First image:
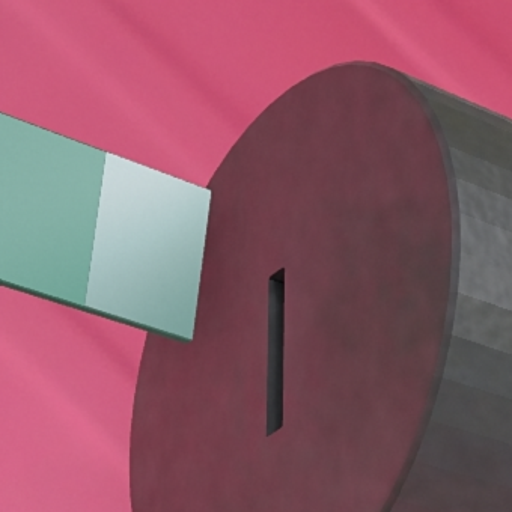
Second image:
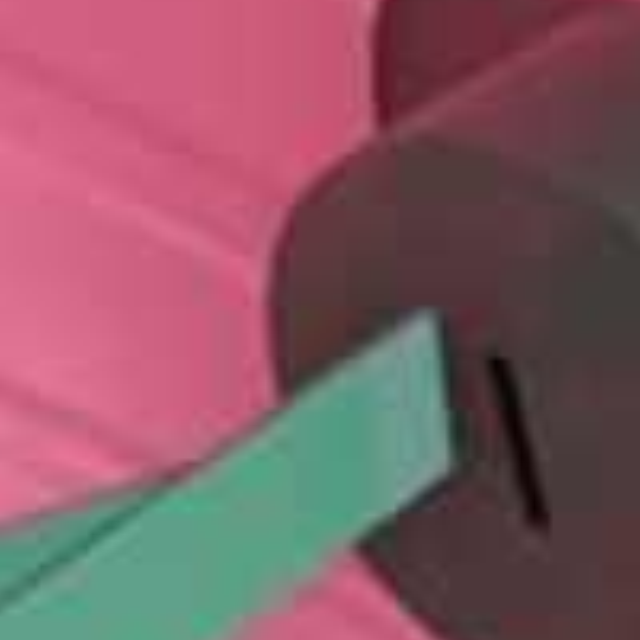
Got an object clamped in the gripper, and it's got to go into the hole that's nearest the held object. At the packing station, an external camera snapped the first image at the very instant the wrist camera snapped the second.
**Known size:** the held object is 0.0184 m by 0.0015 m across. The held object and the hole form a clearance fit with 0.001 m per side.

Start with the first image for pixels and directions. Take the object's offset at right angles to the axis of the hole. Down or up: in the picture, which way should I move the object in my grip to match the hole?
down

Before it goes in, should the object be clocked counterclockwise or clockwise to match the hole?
counterclockwise

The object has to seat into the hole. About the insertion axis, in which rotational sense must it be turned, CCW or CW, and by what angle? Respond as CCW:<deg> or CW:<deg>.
CCW:9

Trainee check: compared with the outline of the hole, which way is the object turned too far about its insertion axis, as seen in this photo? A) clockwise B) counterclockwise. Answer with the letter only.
A

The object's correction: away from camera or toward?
Toward the camera.

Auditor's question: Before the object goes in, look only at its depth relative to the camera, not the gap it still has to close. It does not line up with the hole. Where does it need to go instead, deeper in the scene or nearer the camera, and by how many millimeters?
Nearer the camera, 7.2 mm

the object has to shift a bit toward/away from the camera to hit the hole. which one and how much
toward, 7.2 mm
